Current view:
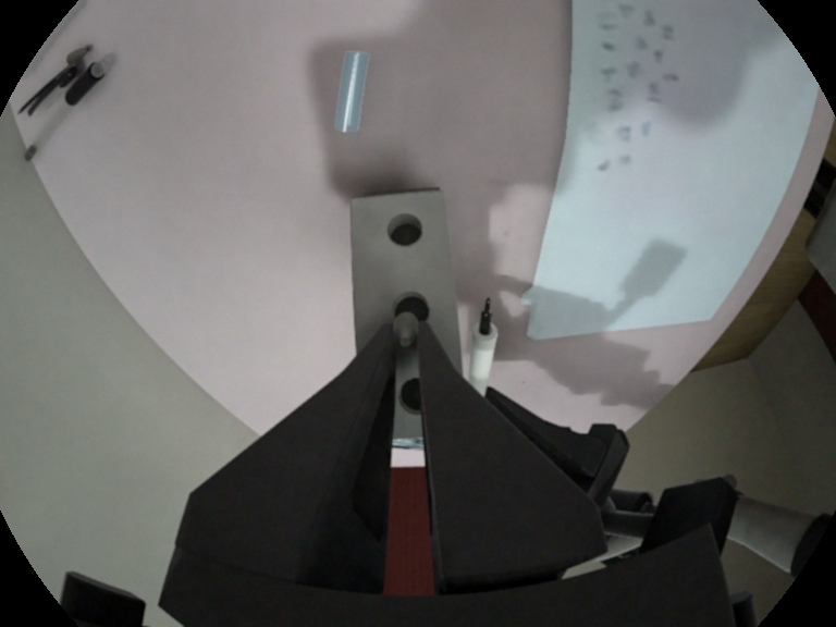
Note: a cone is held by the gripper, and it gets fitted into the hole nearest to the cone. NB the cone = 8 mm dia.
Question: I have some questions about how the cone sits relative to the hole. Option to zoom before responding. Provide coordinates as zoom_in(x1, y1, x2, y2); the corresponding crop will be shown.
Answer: zoom_in(340, 280, 450, 390)
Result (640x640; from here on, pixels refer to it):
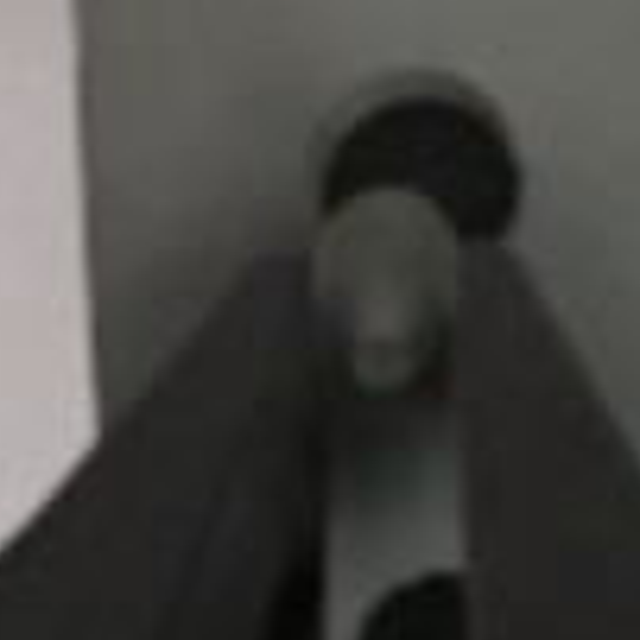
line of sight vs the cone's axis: 19°

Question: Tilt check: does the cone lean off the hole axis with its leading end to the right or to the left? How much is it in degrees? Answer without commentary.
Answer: 2° left
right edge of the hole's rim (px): (524, 175)
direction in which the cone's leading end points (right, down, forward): [-0.01, -0.30, 0.95]

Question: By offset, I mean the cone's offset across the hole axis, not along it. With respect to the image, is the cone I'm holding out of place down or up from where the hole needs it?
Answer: down

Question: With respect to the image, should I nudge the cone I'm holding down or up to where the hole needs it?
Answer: up
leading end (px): (388, 254)
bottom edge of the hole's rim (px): (413, 286)
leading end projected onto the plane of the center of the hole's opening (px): (390, 256)
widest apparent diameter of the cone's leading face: 139 px
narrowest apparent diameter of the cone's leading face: 129 px

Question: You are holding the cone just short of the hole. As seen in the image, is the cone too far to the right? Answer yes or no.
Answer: No

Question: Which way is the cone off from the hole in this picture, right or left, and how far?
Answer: Left, 1.3 mm

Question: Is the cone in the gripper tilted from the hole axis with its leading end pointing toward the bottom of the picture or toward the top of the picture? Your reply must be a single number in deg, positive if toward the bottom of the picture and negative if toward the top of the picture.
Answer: -25
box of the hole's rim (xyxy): [303, 68, 524, 284]
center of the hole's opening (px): (413, 175)
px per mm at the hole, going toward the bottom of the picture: 16.9
